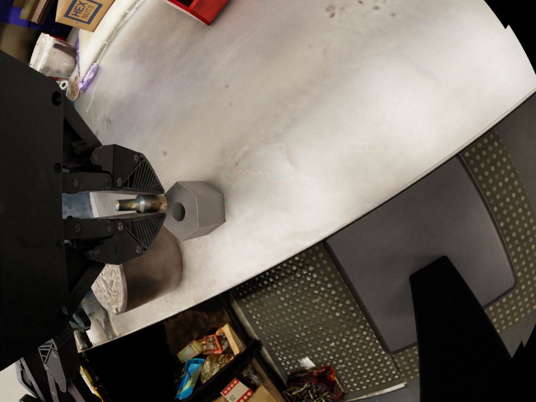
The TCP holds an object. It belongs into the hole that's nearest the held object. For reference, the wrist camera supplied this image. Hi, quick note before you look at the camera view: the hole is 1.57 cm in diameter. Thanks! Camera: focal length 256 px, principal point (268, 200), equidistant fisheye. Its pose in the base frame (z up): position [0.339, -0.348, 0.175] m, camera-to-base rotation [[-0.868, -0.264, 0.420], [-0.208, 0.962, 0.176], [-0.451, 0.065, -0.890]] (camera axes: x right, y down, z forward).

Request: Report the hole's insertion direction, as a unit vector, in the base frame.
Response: [0.00, 0.00, -1.00]

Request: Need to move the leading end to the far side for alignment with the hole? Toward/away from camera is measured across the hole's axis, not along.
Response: No

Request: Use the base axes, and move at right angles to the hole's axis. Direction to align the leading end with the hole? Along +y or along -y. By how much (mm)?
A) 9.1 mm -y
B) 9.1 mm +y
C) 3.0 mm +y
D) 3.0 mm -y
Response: C

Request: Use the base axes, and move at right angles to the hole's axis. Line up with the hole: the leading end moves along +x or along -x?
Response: -x

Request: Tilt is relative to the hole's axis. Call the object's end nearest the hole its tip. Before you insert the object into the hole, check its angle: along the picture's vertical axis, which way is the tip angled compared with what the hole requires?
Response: Down

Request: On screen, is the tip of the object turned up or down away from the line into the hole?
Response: down

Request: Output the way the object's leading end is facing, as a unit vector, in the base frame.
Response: [-0.04, 0.03, -1.00]

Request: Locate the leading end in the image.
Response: (161, 203)

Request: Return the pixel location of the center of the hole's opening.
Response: (178, 211)

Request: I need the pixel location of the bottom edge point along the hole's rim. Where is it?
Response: (179, 221)

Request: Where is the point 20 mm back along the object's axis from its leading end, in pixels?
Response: (141, 204)

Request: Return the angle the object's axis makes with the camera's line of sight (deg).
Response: 53

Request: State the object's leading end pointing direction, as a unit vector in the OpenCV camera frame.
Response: [0.48, -0.03, 0.88]

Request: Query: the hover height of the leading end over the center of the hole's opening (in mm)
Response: 6.1

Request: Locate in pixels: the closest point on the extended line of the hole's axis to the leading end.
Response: (172, 212)

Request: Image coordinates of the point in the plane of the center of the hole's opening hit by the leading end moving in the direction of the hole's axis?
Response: (167, 203)
